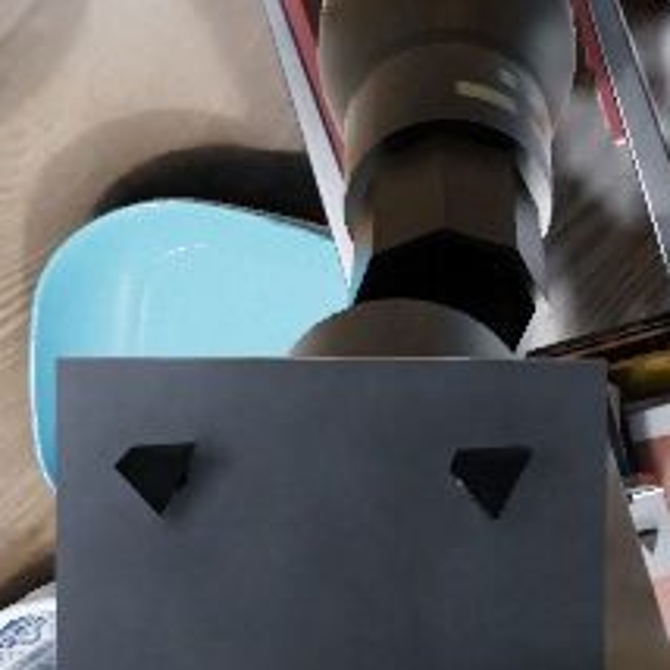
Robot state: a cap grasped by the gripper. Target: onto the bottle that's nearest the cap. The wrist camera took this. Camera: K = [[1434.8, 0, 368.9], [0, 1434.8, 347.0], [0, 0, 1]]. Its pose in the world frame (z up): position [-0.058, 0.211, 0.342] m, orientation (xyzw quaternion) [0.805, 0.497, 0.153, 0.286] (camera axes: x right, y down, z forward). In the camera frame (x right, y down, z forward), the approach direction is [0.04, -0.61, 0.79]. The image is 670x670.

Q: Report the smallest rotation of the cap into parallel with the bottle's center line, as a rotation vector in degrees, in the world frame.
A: [3, 7, 0]
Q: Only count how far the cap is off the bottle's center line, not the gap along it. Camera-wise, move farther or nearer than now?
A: Nearer
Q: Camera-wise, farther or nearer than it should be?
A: Farther
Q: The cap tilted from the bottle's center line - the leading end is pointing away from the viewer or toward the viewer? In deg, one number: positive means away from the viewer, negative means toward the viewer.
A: 8
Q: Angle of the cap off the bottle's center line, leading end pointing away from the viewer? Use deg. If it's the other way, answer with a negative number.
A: 8
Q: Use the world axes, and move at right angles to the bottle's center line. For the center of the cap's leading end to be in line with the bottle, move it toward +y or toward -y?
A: +y
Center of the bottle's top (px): (447, 311)
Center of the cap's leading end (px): (400, 413)
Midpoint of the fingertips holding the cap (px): (399, 448)
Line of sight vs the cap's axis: 33°
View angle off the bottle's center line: 36°
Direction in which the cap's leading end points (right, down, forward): [0.05, -0.50, 0.87]
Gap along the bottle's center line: 18.2 mm
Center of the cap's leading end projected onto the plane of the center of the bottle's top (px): (403, 322)
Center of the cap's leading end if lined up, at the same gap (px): (448, 401)
